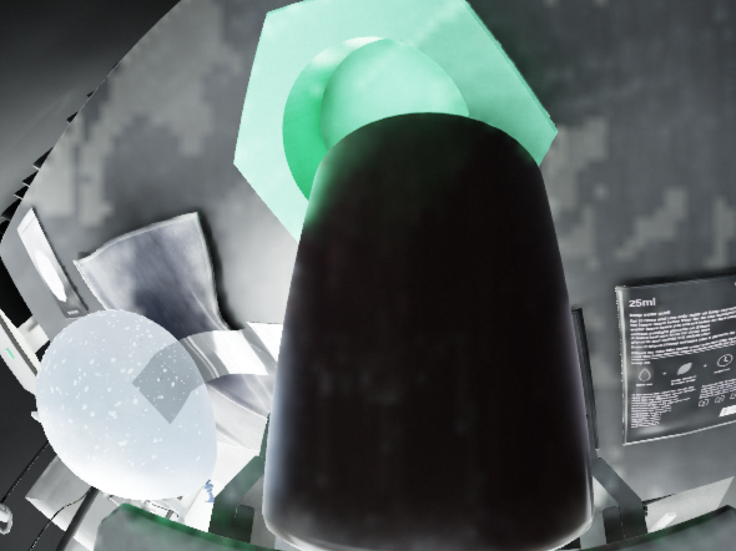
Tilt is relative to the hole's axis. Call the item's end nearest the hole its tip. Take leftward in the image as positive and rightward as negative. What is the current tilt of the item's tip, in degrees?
10°

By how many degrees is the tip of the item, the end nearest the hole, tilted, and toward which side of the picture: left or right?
10° to the left

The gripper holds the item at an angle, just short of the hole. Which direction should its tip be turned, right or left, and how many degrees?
Right, 10 degrees

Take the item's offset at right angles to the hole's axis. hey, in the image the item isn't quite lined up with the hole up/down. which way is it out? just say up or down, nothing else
down

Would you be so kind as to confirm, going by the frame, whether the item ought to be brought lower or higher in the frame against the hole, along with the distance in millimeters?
Higher, 16 mm

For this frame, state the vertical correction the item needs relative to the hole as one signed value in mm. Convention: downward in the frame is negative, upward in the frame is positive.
+16 mm

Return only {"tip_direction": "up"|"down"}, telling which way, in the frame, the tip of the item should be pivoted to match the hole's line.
{"tip_direction": "down"}

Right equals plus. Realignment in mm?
-28 mm
